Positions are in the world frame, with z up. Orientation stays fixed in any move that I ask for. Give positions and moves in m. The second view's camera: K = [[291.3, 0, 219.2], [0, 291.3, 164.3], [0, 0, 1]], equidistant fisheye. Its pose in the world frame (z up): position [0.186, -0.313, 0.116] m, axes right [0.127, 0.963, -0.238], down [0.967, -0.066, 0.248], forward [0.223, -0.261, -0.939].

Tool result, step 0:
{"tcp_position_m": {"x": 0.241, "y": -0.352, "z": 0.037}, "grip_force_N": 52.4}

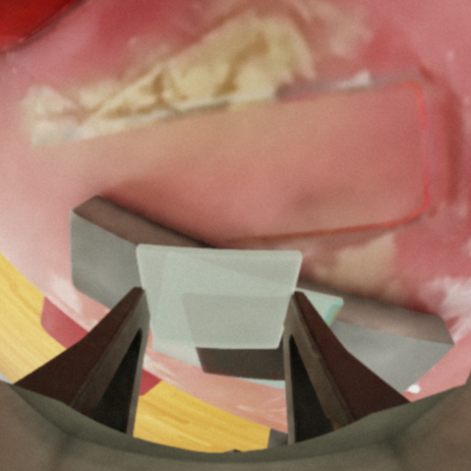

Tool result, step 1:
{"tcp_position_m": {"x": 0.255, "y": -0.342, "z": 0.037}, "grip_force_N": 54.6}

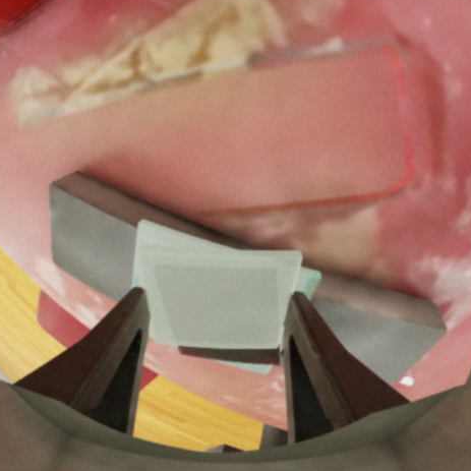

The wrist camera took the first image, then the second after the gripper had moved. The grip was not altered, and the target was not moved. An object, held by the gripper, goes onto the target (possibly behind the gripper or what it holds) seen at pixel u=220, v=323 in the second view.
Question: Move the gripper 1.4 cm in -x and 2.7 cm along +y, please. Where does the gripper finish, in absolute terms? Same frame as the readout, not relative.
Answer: {"x": 0.241, "y": -0.315, "z": 0.037}

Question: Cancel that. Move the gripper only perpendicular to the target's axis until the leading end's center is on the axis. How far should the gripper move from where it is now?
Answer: {"x": 0.019, "y": -0.003, "z": 0.000}

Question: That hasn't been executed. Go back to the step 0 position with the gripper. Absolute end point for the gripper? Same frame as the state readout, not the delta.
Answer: {"x": 0.241, "y": -0.352, "z": 0.037}

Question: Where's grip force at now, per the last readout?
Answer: 54.6 N
